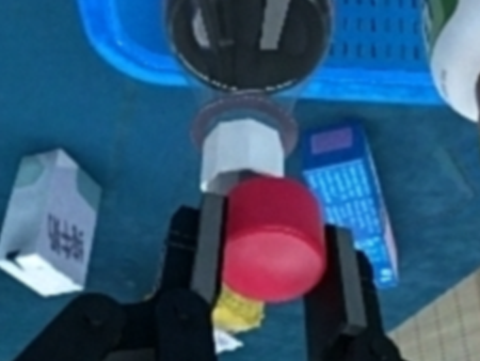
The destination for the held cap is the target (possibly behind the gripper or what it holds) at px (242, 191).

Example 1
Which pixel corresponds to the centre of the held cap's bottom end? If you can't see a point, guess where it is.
(270, 217)
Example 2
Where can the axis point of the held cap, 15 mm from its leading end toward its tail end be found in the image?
(270, 254)
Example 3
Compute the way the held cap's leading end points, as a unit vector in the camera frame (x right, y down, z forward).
[0.00, -0.70, 0.71]
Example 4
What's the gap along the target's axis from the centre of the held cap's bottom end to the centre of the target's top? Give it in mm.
10 mm
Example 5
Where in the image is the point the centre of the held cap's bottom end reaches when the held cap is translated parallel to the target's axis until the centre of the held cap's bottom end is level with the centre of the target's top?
(270, 190)
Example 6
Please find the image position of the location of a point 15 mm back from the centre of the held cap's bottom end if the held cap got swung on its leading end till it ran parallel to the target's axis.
(269, 262)
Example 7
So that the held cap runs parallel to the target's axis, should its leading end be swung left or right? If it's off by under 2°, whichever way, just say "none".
none
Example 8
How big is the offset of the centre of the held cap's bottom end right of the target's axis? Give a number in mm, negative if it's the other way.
8
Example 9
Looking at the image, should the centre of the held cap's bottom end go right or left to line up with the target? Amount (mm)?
8 mm left
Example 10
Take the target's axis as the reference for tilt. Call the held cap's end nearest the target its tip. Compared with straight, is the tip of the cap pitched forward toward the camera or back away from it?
The tip is pitched back away from the camera.
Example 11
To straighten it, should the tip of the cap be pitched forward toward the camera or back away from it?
The tip should be pitched forward toward the camera.
